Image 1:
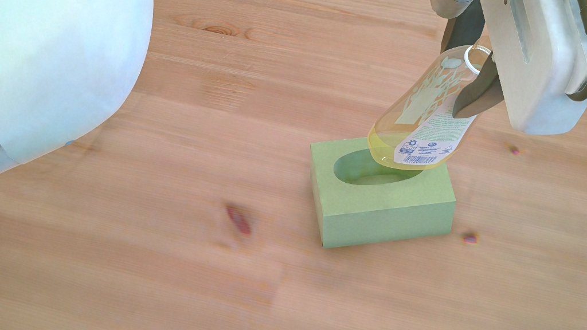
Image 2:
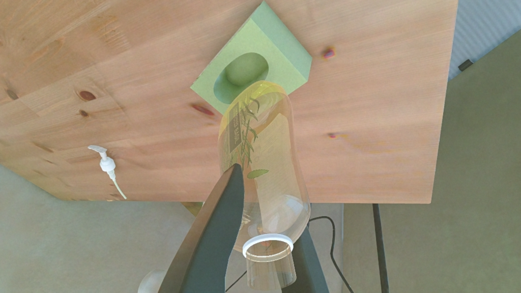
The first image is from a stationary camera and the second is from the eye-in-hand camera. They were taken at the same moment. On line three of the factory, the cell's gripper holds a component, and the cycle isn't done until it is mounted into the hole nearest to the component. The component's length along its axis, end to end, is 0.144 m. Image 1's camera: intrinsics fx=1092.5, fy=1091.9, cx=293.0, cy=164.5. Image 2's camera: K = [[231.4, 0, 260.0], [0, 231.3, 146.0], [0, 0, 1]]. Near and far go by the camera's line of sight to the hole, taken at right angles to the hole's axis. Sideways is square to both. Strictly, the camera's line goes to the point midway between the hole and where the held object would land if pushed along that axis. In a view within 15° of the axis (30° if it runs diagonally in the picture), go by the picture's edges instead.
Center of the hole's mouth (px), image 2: (239, 81)
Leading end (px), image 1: (404, 150)
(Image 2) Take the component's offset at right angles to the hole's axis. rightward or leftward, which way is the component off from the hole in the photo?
rightward
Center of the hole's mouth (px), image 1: (379, 165)
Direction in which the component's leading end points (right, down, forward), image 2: [-0.09, -0.65, 0.76]
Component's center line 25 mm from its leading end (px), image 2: (252, 125)
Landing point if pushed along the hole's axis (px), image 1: (401, 180)
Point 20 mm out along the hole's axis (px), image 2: (232, 92)
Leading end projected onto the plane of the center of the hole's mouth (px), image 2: (260, 85)
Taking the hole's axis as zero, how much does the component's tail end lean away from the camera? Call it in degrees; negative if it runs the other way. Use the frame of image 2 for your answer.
-15
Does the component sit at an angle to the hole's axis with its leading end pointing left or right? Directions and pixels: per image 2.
Left
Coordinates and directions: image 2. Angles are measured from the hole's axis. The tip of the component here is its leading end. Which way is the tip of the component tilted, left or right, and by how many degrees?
Left, 14 degrees
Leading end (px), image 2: (250, 109)
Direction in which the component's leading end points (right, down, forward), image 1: [-0.32, 0.48, 0.81]
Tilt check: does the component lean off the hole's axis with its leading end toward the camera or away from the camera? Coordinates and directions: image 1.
Away
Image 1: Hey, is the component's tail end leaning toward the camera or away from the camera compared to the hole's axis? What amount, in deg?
Toward, 4°
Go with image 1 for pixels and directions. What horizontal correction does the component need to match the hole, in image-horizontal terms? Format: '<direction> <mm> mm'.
left 19.1 mm
